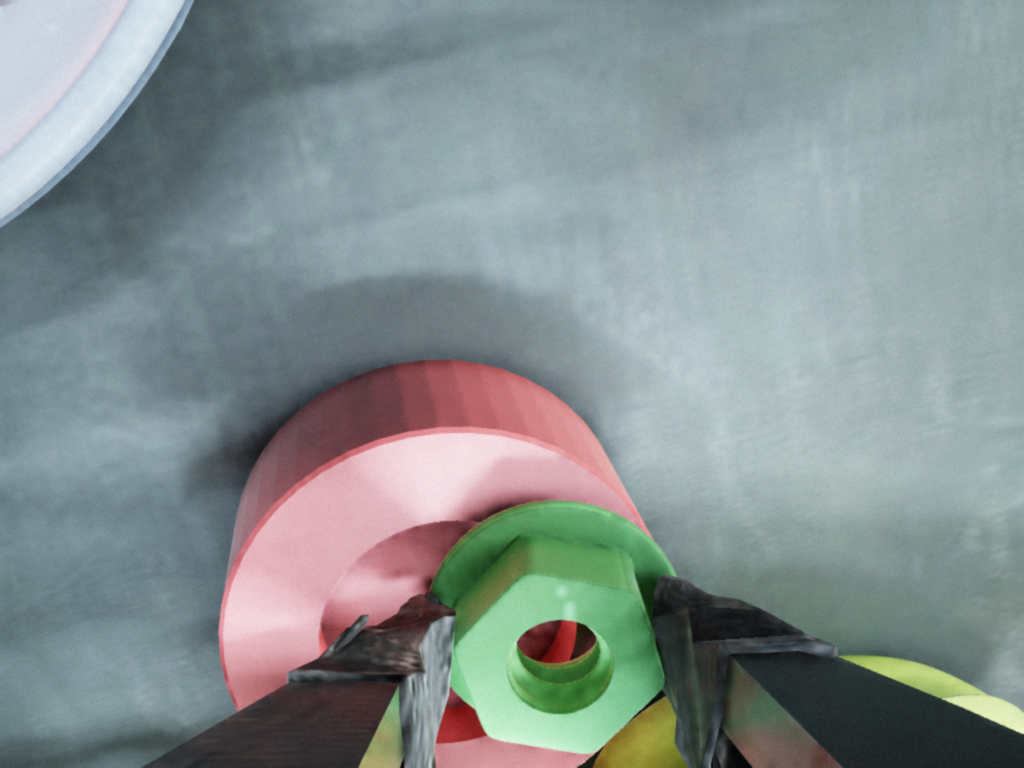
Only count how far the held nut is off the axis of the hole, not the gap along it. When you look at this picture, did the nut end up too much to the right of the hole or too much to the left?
right

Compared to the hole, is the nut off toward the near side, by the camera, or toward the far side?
Toward the near side, 2.0 mm.

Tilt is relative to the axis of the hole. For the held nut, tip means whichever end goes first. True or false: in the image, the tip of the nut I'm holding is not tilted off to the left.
True

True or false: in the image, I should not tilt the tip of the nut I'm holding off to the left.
False

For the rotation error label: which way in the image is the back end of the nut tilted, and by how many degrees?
Left, 7°

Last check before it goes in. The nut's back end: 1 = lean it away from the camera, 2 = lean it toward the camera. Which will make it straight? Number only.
1
